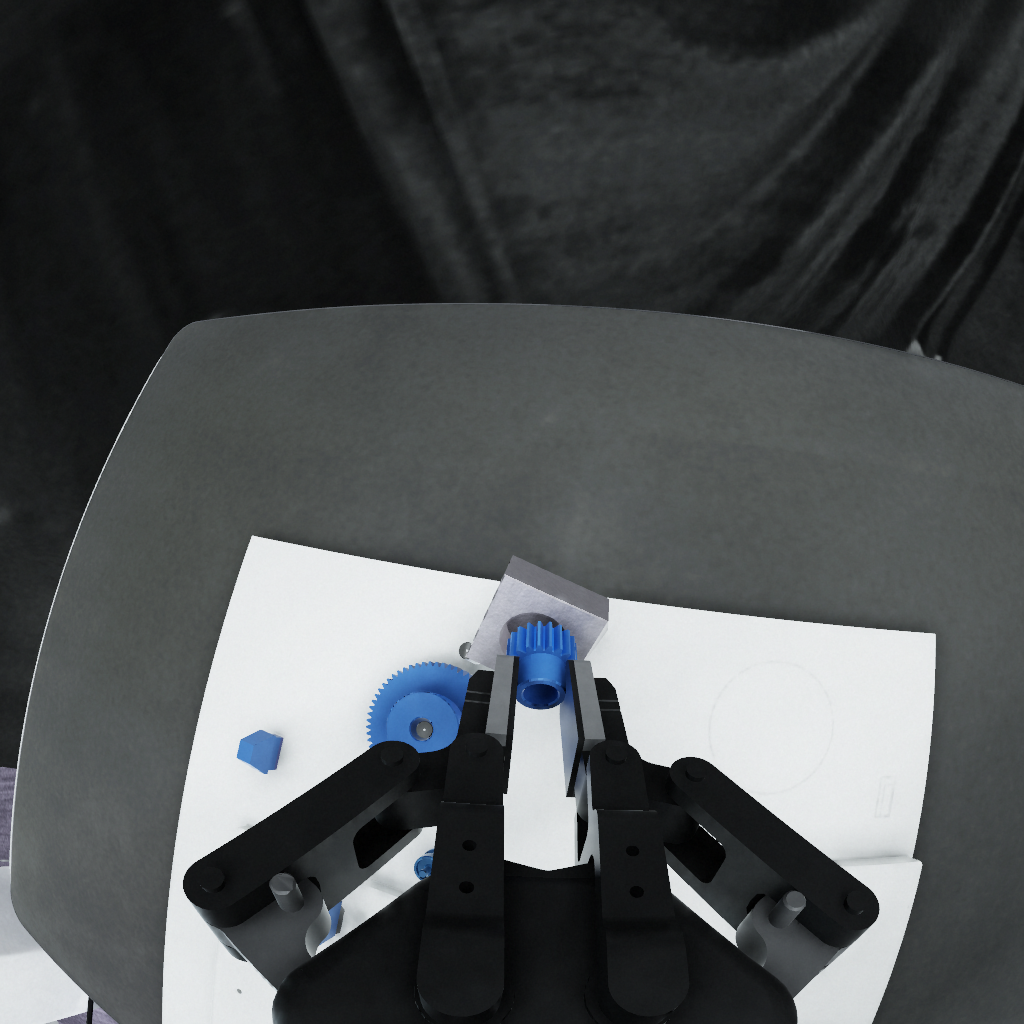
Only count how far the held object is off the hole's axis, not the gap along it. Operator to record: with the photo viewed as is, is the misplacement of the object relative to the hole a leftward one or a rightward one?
Rightward
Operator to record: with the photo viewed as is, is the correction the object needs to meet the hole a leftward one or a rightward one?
Leftward
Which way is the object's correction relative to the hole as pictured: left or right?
Left
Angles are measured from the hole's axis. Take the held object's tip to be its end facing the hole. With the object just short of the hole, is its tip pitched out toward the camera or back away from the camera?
Out toward the camera
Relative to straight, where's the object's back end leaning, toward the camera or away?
It's leaning away from the camera.
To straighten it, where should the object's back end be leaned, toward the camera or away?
It should be leaned toward the camera.
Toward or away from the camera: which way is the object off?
Toward the camera
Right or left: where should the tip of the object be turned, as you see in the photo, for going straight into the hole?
right
